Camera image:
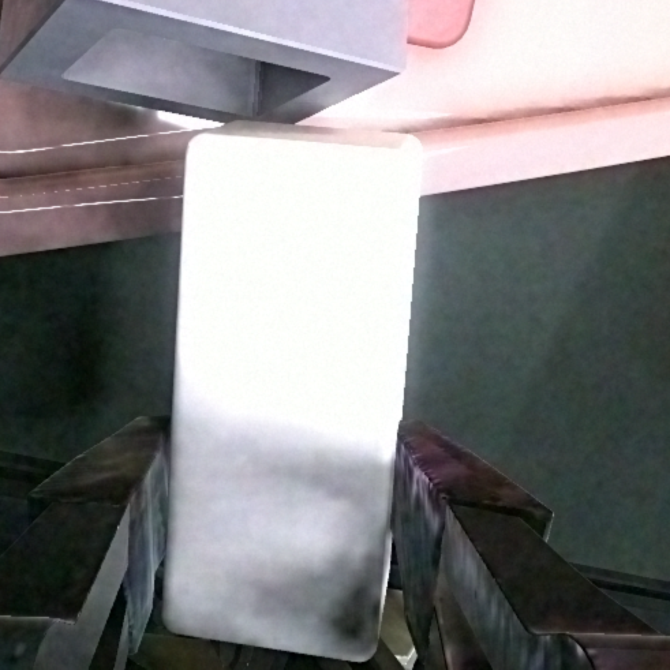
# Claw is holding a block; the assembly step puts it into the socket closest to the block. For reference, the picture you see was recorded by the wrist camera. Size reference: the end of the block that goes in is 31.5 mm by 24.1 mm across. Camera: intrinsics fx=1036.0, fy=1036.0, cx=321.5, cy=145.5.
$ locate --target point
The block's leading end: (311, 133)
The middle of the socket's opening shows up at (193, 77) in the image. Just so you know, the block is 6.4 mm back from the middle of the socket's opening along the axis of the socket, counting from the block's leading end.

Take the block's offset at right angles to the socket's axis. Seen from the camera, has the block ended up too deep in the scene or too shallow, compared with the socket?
Too deep
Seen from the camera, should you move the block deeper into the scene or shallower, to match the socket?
Shallower
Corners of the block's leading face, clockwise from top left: (185, 132), (227, 118), (423, 134), (413, 151)
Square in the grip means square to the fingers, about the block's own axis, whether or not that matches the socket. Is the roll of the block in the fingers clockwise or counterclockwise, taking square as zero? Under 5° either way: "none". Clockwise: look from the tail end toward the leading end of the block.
Counterclockwise
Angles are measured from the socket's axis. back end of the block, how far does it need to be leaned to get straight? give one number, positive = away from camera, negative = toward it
-22°
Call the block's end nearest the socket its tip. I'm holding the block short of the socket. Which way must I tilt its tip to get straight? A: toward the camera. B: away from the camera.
B
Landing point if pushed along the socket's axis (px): (314, 91)
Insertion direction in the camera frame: [0.05, -0.96, 0.26]
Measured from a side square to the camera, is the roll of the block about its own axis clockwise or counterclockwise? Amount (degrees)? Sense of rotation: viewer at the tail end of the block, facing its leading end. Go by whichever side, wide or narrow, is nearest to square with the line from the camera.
9° counterclockwise
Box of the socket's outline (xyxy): [58, 26, 334, 118]
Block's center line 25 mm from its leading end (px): (300, 302)
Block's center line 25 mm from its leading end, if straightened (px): (302, 307)
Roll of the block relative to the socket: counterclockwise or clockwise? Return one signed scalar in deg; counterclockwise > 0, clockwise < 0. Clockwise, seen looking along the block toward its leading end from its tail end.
37
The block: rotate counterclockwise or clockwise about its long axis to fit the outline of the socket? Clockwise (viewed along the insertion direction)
Clockwise
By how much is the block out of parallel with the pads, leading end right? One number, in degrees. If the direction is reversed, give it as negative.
0
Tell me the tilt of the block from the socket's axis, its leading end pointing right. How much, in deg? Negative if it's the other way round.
-1
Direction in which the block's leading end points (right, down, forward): [0.07, -0.99, -0.12]
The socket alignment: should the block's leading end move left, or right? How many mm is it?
17.4 mm left
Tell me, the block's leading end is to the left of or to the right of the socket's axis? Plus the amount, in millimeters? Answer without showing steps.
17.4 mm right
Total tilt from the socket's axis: 22°
